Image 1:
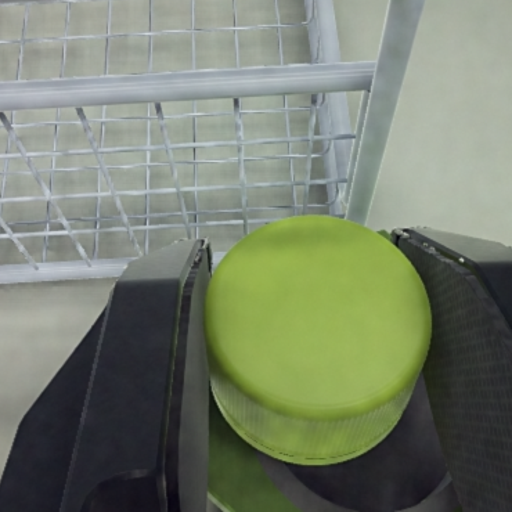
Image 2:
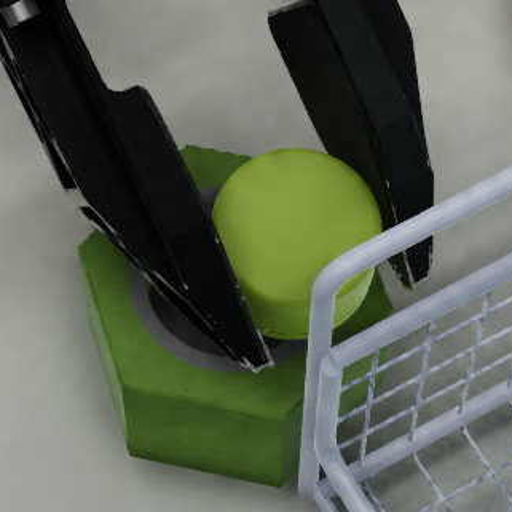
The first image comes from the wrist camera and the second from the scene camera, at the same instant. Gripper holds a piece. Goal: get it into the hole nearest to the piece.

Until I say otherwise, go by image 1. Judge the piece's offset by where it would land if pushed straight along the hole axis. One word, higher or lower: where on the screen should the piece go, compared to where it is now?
lower

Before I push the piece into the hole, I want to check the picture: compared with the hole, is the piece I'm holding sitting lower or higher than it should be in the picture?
higher

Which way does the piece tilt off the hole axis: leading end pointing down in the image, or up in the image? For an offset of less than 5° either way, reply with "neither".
Down

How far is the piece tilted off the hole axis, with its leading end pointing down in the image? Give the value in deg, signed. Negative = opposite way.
8
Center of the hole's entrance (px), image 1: (368, 398)
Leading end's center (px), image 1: (309, 363)
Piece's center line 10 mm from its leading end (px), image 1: (313, 332)
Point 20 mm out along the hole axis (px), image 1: (388, 361)
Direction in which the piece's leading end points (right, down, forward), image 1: [0.01, 0.58, 0.81]
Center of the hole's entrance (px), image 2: (233, 276)
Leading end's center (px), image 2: (289, 261)
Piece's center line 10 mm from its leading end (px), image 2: (293, 240)
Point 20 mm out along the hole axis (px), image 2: (233, 222)
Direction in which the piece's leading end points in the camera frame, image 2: [-0.01, 0.33, 0.94]
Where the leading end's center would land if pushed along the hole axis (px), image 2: (288, 274)
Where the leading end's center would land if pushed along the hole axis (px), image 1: (308, 372)

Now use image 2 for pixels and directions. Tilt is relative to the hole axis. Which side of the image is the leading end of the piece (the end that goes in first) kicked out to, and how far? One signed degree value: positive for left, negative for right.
3°
